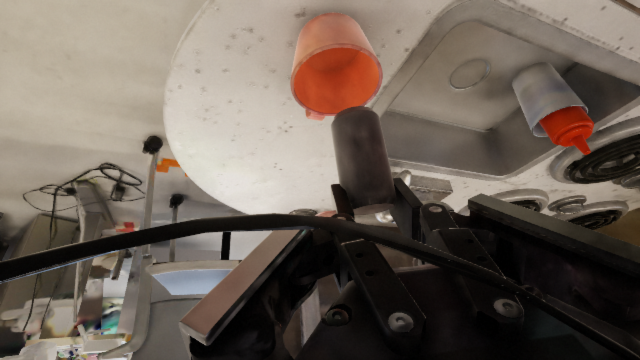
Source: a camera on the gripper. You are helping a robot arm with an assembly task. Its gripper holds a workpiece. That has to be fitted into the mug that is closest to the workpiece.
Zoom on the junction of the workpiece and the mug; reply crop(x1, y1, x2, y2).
crop(260, 0, 560, 300)
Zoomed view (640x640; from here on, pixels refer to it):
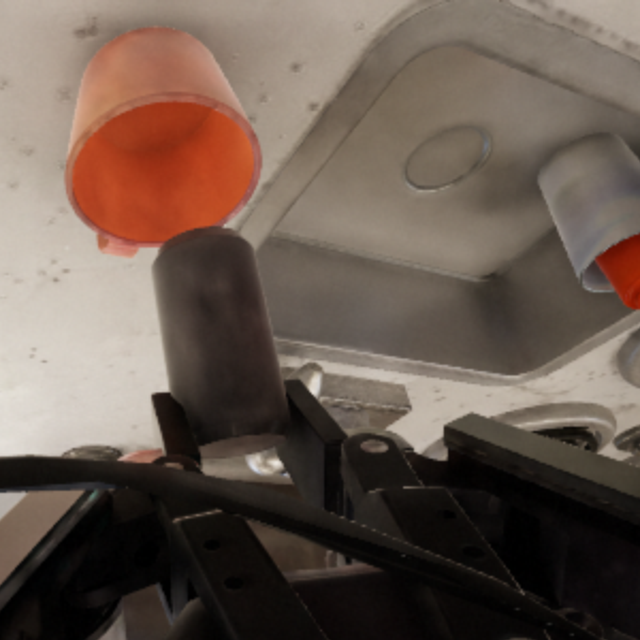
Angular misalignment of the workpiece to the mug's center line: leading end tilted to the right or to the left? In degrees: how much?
1° left
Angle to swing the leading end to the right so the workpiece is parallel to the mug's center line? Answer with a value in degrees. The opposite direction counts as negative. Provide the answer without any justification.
1
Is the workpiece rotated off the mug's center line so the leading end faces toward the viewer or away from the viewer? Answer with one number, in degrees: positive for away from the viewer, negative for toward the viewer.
-12
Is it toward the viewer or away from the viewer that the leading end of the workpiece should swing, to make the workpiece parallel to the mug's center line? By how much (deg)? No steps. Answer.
12° away
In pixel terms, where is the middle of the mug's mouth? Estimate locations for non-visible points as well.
(163, 181)
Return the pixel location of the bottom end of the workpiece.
(199, 250)
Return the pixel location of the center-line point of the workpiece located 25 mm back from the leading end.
(215, 335)
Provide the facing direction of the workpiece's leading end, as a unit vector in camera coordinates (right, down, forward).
[-0.13, -0.94, 0.32]
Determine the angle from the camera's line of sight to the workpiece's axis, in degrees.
61
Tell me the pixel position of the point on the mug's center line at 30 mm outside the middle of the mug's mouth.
(175, 261)
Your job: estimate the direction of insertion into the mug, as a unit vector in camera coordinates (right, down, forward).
[-0.08, -0.86, 0.50]
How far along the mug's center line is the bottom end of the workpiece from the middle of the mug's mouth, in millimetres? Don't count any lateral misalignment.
27 mm
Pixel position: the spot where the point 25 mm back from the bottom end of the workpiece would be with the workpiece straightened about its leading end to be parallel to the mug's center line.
(213, 326)
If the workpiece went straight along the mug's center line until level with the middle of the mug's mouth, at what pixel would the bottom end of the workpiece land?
(187, 178)
